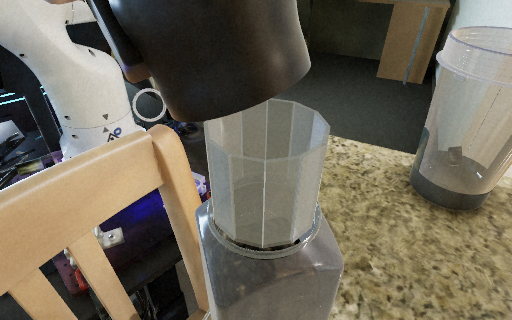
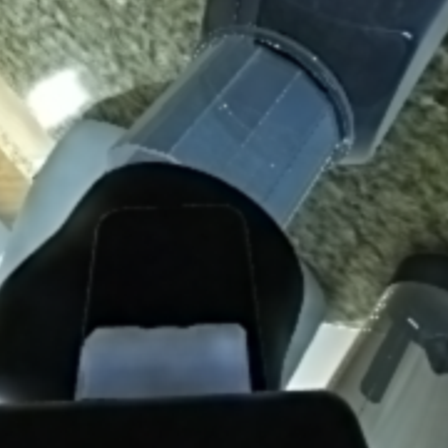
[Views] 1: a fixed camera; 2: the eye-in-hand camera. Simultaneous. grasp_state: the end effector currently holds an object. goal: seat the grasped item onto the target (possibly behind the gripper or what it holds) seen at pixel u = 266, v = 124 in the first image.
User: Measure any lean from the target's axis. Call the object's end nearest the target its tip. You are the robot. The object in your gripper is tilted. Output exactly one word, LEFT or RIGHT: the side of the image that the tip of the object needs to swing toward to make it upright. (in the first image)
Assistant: LEFT

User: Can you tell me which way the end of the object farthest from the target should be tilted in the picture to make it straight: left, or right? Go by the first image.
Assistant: Right

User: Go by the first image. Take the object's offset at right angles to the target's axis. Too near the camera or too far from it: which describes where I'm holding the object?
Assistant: Too far from it.

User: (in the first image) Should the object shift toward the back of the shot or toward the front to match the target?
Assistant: Toward the front

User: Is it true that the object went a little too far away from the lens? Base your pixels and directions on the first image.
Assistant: Yes

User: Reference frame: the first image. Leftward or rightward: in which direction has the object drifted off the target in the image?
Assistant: Leftward

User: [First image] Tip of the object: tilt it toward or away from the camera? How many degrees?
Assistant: Away, 6°

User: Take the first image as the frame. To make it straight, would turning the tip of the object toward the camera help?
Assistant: No

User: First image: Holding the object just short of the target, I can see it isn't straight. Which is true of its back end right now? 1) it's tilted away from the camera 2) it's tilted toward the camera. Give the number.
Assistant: 1
